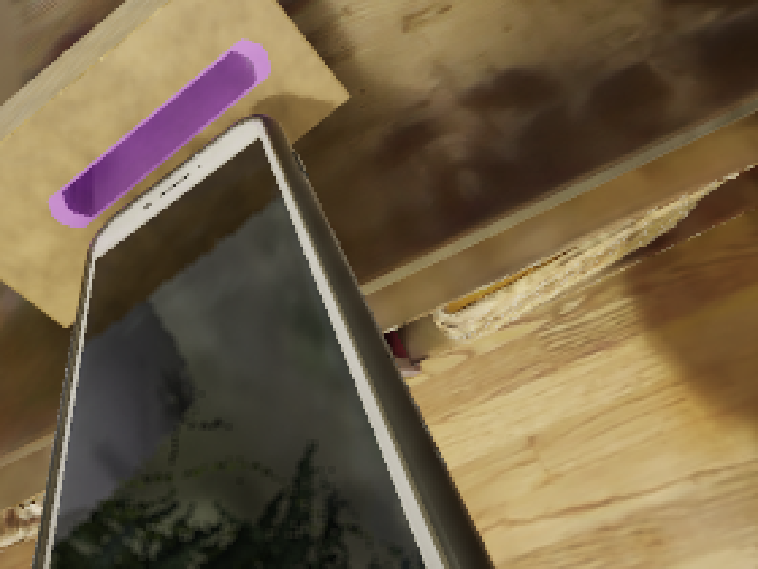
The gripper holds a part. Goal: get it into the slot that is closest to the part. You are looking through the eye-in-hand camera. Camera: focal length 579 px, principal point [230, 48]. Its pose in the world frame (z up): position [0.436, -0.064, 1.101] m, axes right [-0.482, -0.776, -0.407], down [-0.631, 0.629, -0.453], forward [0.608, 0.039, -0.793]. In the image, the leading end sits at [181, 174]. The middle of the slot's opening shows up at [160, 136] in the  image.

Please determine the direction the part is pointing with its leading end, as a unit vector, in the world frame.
[0.83, -0.06, -0.56]
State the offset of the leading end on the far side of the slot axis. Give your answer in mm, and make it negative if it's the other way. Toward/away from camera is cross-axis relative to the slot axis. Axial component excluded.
+8.5
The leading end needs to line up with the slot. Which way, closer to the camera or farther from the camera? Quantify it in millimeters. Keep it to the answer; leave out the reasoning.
8.5 mm closer
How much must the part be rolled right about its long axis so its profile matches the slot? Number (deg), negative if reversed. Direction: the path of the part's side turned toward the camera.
-1
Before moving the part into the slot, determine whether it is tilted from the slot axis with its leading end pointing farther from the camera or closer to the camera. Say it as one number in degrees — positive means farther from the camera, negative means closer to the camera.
+1
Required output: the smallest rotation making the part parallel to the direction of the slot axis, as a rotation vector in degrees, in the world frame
[2, -3, 3]
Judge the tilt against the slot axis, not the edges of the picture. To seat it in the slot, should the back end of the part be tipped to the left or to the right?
right
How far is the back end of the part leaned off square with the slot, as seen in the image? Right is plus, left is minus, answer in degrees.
-4°
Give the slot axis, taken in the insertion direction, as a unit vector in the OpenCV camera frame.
[-0.20, -0.31, 0.93]
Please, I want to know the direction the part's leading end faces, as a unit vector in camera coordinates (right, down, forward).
[-0.12, -0.30, 0.94]
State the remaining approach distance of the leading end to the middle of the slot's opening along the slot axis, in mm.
13.0 mm
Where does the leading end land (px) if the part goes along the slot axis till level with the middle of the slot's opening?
[177, 155]
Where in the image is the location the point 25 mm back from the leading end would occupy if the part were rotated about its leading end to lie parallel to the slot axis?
[193, 221]
